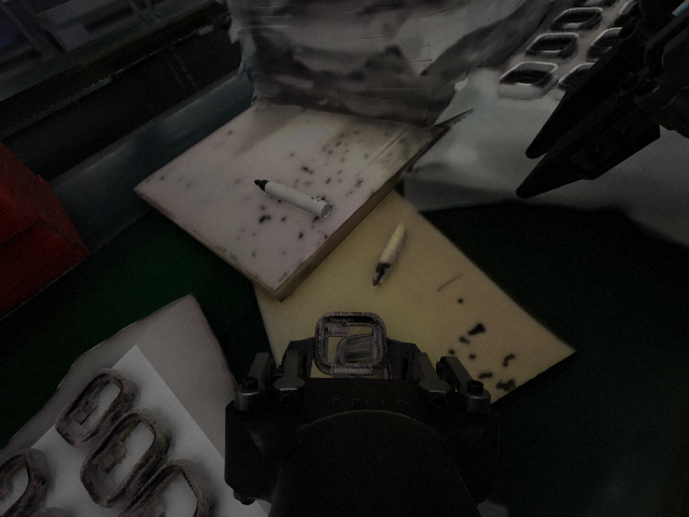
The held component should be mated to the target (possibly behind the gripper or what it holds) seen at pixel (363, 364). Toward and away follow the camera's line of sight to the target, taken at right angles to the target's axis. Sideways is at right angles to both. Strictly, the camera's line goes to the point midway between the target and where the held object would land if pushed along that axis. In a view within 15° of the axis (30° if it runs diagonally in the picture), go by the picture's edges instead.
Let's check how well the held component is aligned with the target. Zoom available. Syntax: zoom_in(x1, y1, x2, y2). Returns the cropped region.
zoom_in(280, 310, 420, 450)
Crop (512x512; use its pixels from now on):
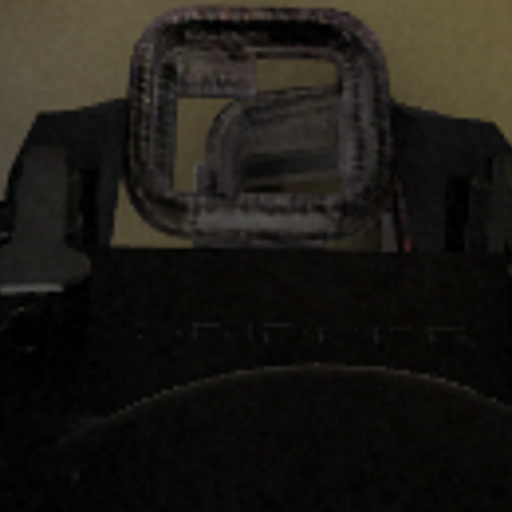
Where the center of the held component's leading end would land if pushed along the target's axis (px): (271, 153)
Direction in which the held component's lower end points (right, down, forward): [-0.03, 0.64, 0.77]
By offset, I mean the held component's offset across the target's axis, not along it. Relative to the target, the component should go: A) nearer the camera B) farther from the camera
A
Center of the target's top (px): (304, 198)
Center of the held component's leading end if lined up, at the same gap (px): (291, 175)
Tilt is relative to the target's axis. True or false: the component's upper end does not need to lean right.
true
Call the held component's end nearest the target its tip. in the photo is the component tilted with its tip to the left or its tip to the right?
left
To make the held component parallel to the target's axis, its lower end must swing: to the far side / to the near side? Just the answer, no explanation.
Near side
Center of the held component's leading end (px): (257, 130)
